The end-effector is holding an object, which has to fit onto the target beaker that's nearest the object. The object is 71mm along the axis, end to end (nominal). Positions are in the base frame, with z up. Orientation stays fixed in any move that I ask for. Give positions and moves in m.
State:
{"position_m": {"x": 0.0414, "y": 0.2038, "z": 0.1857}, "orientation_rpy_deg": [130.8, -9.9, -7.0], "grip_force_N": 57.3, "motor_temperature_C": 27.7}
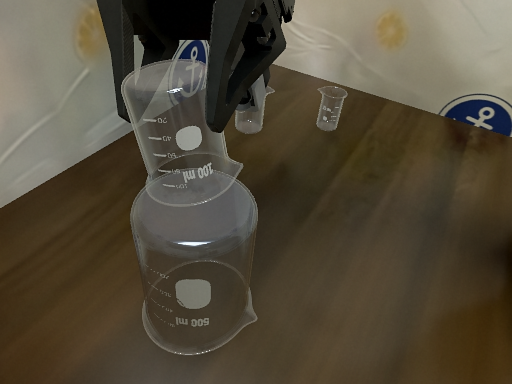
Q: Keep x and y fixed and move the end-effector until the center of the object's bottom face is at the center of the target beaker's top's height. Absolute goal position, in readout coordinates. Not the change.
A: {"x": 0.0414, "y": 0.2038, "z": 0.1678}
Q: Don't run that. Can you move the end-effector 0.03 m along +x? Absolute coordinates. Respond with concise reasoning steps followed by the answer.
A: Now at {"x": 0.0414, "y": 0.2038, "z": 0.1857}
Move by {"x": 0.0300, "y": 0.0000, "z": 0.0000}
x: 0.0414 + 0.0300 = 0.0714
y: 0.2038 + 0.0000 = 0.2038
z: 0.1857 + 0.0000 = 0.1857
Final answer: {"x": 0.0714, "y": 0.2038, "z": 0.1857}
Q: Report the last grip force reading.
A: 57.3 N
